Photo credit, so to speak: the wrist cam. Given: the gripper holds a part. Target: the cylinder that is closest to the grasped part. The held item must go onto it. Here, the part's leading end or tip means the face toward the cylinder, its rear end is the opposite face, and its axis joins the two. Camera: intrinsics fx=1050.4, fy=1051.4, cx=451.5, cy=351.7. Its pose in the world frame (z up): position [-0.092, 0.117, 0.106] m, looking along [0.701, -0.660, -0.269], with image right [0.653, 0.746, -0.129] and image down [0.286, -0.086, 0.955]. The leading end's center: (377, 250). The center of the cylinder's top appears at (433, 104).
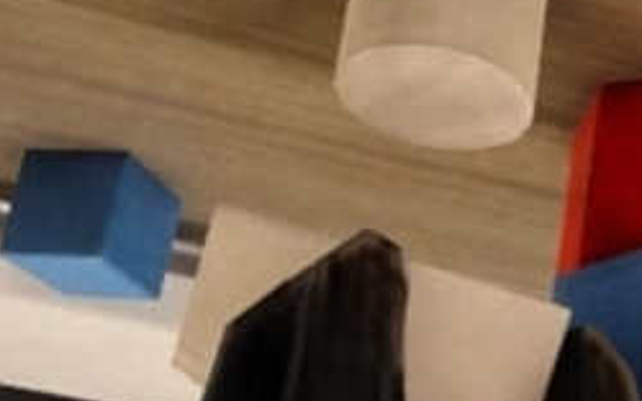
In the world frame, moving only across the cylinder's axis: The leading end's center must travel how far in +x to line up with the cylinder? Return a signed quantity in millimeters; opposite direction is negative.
-5

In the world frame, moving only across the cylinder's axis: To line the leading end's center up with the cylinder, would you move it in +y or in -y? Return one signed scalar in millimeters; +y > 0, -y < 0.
13

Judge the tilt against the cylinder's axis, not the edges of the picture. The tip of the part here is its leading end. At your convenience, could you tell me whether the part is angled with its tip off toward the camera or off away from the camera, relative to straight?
Toward

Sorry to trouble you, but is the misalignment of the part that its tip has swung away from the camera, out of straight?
No

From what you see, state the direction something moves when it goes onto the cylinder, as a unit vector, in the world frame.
[0.00, 0.00, -1.00]

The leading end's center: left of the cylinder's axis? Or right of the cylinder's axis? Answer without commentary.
left

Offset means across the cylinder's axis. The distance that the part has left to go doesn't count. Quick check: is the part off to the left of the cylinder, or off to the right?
It's off to the left.

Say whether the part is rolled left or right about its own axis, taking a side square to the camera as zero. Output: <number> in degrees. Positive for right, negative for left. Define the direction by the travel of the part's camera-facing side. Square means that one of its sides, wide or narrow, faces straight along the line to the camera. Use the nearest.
31.3

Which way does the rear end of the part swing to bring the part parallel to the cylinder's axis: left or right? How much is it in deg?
right, 8.2°

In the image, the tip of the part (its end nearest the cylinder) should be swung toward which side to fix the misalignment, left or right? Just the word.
left

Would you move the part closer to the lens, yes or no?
Yes
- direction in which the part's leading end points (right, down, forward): [0.30, -0.95, -0.06]
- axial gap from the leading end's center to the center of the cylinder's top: 19 mm
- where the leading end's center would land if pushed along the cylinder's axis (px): (395, 137)
